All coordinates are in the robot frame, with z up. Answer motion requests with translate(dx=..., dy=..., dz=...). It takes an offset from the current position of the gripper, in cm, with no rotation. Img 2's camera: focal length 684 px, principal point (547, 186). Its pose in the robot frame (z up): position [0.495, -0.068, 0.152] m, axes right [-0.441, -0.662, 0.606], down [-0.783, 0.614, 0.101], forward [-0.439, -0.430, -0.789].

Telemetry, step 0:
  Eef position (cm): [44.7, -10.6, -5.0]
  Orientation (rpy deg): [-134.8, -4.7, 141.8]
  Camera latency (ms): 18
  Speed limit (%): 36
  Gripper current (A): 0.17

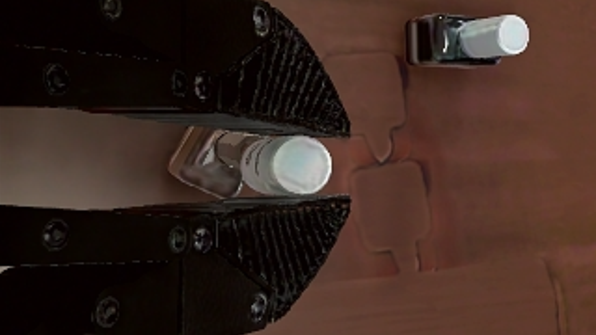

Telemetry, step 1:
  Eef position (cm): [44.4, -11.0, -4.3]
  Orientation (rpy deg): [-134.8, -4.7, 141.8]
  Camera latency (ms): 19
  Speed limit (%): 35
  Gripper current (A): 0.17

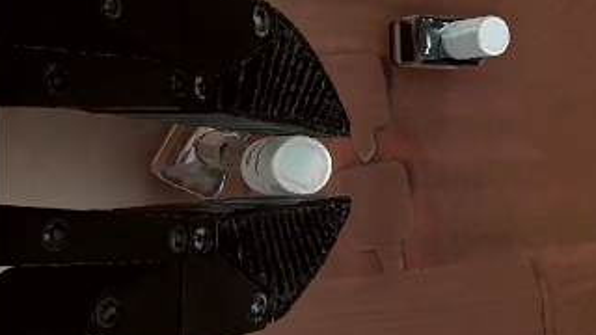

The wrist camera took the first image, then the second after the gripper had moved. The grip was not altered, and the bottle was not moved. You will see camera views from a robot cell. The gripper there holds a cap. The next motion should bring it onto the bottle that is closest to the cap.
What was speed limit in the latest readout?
35%
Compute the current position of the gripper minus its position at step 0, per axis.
[-0.3, -0.4, 0.7]
